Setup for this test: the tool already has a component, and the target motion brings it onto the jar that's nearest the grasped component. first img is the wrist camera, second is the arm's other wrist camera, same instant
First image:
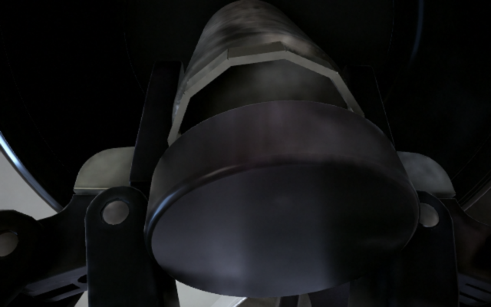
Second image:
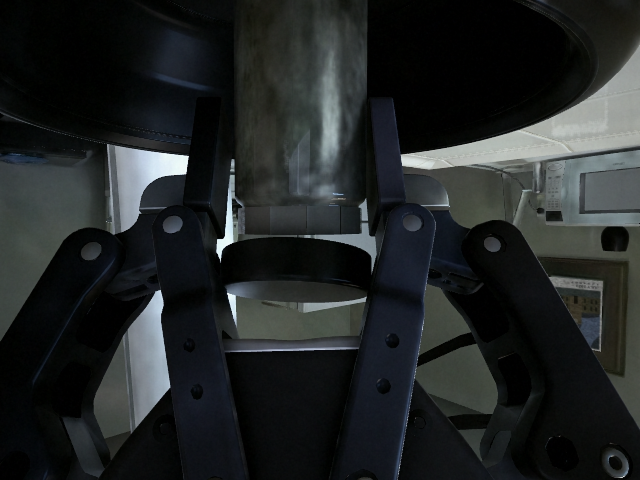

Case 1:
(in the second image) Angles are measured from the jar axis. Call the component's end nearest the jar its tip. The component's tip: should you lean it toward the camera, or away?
toward
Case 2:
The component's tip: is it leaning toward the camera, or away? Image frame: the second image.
away
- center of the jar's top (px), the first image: (267, 150)
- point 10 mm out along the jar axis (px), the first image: (272, 178)
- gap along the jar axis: 7.0 mm
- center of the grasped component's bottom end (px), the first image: (274, 194)
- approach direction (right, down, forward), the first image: [-0.03, -0.48, 0.87]
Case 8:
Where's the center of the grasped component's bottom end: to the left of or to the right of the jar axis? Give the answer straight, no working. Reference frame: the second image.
left
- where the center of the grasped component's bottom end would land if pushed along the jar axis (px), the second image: (297, 233)
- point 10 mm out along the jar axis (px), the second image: (301, 265)
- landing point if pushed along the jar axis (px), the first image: (270, 174)
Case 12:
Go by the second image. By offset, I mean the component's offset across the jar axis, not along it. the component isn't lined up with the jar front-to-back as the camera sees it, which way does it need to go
back, away from the camera
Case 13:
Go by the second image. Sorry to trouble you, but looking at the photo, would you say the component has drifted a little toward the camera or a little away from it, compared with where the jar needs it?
toward
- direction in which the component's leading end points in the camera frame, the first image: [-0.06, -0.73, 0.68]
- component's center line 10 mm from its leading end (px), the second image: (295, 289)
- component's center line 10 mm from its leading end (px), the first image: (281, 242)
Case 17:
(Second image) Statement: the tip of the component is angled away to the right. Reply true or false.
true
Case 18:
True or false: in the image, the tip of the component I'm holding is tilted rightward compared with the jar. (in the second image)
True
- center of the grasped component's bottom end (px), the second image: (297, 256)
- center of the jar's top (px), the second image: (300, 233)
